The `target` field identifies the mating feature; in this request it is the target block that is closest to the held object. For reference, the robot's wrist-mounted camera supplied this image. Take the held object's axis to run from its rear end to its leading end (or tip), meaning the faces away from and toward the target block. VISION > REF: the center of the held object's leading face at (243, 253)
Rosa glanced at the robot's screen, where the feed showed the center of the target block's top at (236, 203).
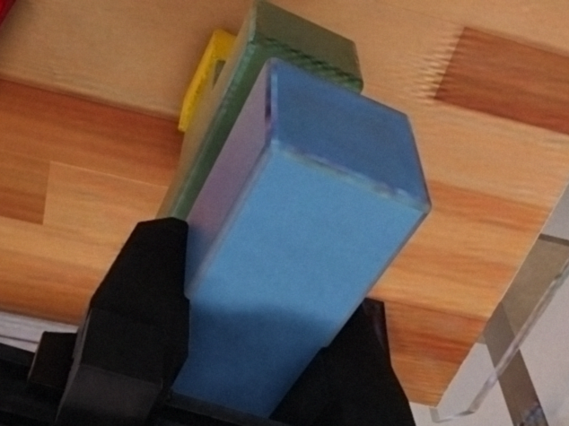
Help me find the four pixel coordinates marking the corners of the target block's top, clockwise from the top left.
(252, 32), (367, 85), (224, 333), (128, 301)
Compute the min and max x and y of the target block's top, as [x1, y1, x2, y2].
[128, 32, 367, 333]
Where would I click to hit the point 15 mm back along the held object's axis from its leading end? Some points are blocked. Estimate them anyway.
(241, 302)
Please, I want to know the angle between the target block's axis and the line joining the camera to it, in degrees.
32
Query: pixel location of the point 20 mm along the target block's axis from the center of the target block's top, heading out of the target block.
(233, 247)
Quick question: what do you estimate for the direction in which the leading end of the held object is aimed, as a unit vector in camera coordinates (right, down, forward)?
[-0.01, -0.66, 0.75]
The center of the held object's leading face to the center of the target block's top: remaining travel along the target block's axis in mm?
38 mm
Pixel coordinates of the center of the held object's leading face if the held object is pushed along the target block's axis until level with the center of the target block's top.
(246, 165)
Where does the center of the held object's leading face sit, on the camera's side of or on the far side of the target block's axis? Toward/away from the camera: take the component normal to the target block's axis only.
Camera's side
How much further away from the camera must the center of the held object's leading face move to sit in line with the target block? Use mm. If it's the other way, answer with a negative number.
12
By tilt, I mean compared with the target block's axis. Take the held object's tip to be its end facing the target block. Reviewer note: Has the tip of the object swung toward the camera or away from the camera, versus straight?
The tip has swung 5° toward the camera.
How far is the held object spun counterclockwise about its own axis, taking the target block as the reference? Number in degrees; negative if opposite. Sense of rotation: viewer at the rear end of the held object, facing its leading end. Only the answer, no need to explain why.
0
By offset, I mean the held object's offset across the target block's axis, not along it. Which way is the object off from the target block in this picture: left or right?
right
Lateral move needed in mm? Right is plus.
-2 mm
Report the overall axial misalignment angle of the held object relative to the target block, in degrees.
5
